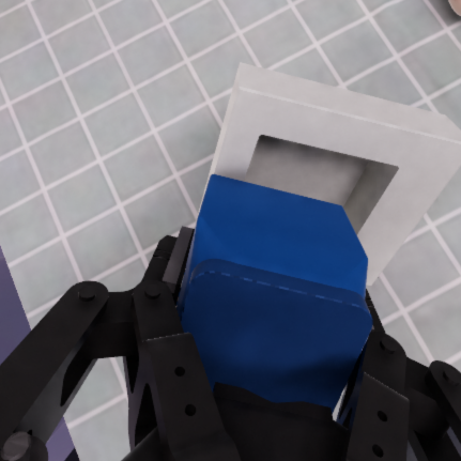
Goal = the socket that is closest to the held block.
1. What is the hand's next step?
Swing the held block's back end 15° further from the camera, pivoting on its leading end. Move the held block 23.9 mm to the right and 13.2 mm nearer to the camera. Then guide it straight in.

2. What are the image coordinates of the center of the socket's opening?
(305, 204)

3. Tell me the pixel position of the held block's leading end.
(259, 246)

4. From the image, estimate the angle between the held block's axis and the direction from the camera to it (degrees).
34

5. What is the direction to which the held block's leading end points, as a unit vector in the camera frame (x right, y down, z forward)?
[0.04, -0.30, 0.95]

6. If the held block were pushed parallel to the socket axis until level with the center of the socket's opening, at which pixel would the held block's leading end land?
(259, 228)

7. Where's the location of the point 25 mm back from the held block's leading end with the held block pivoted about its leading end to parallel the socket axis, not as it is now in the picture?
(261, 294)
